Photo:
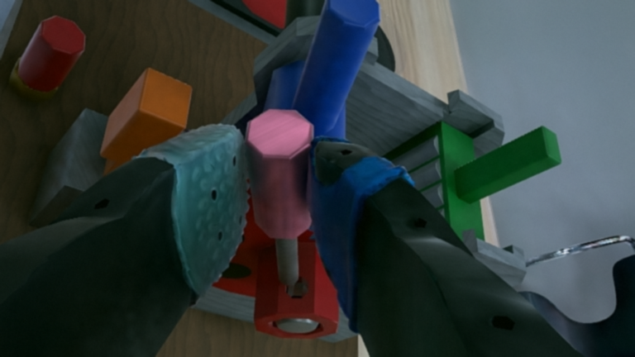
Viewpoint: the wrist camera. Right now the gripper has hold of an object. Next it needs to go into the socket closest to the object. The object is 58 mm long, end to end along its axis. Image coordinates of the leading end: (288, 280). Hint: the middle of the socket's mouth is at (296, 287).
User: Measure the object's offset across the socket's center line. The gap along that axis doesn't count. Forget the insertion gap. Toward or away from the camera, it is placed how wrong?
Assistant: Too far away from the camera
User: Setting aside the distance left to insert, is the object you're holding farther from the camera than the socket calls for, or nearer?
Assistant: Farther
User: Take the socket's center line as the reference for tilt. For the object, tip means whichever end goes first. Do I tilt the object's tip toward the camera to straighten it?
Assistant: No.
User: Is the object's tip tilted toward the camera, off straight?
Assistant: Yes.
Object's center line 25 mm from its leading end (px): (285, 228)
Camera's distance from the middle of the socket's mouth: 15.7 cm
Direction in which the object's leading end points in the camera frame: [-0.01, 0.59, 0.81]
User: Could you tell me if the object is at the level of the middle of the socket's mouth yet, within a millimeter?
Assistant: Yes
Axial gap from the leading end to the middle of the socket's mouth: 1 mm
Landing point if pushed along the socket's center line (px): (288, 281)
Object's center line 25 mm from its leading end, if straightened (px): (287, 238)
